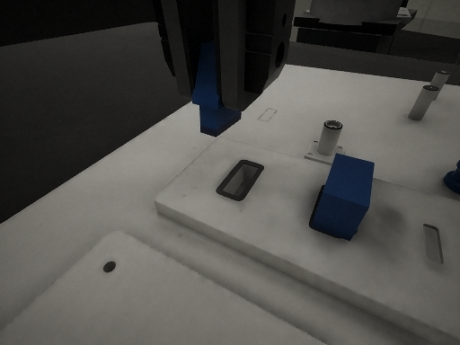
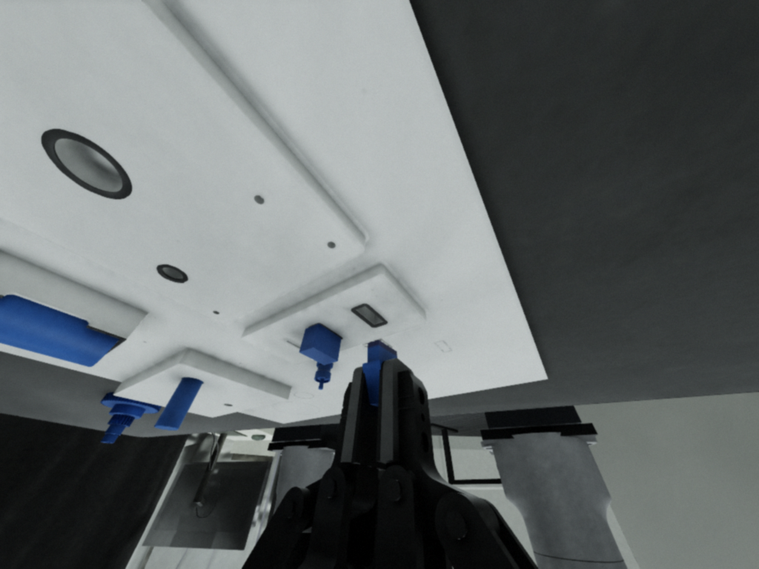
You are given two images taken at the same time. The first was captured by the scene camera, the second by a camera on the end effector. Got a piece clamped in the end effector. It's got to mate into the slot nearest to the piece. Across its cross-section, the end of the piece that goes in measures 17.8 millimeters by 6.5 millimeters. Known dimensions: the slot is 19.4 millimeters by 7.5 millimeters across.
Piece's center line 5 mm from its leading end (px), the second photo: (383, 357)
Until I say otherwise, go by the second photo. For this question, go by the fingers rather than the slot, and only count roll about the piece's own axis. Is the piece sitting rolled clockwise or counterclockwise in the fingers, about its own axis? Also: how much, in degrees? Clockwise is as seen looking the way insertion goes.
0 deg
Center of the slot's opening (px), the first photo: (241, 178)
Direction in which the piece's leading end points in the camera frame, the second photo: [-0.01, -0.79, 0.61]
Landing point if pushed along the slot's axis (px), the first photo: (224, 170)
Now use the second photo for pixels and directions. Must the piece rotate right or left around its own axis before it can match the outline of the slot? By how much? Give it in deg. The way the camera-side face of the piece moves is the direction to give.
Left, 1 deg
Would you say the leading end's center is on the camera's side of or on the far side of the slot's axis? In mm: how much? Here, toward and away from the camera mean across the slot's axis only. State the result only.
Camera's side, 4.1 mm
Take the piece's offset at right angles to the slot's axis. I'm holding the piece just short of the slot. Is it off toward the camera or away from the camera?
It's off toward the camera.
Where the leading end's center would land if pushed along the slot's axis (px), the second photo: (383, 312)
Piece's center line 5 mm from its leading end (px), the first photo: (222, 112)
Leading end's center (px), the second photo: (382, 347)
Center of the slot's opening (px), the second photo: (369, 316)
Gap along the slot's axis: 21.4 mm
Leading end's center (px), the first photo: (221, 125)
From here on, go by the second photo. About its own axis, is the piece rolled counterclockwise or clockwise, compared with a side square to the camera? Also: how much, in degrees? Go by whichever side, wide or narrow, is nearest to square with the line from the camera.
Counterclockwise, 32 deg
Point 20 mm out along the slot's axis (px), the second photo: (368, 348)
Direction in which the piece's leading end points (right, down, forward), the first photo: [-0.04, 0.80, 0.60]
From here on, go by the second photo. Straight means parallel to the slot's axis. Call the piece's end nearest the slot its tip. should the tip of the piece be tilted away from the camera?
yes
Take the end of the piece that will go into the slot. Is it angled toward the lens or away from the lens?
Toward the lens
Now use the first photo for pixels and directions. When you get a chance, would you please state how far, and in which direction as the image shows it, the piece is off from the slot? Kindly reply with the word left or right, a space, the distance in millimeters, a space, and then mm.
left 7.0 mm
